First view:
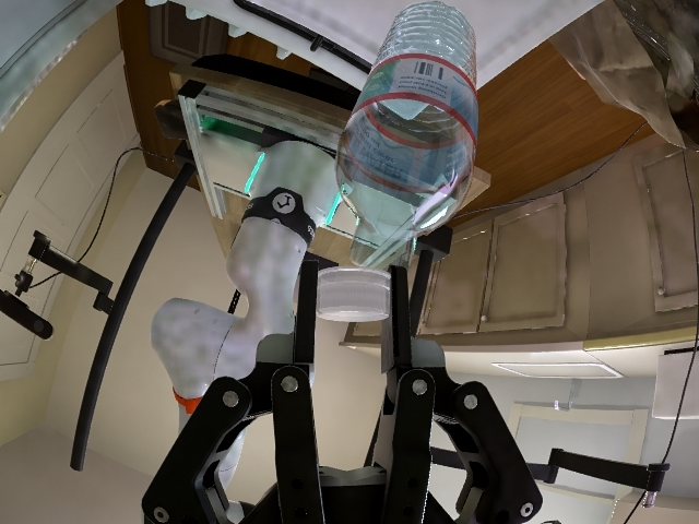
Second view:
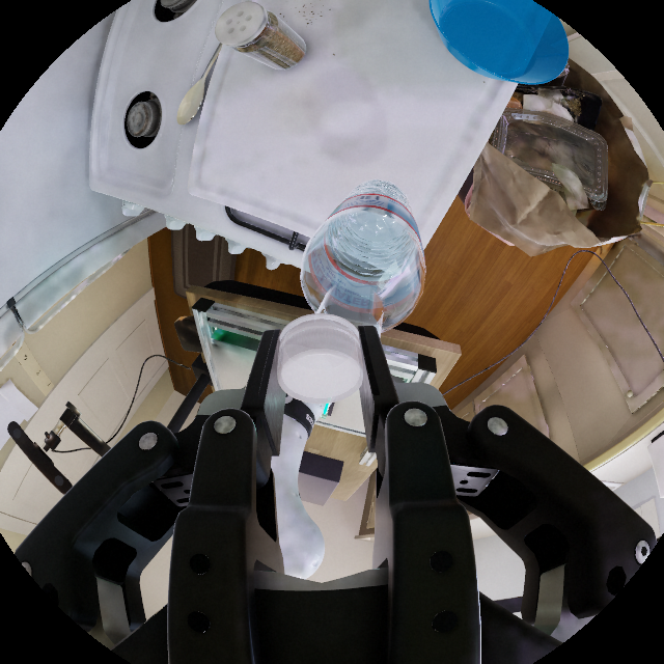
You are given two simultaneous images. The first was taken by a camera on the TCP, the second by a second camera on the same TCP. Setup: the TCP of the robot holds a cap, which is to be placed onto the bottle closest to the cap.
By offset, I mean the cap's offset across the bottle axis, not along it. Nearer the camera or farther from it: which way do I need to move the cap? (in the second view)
Nearer the camera.
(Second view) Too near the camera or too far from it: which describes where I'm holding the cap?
Too far from it.
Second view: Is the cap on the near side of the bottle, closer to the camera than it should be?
No
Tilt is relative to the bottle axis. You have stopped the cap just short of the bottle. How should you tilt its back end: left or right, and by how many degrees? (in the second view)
Left, 15°
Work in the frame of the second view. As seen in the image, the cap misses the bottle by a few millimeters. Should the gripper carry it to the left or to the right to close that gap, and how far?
To the right, 7.1 mm
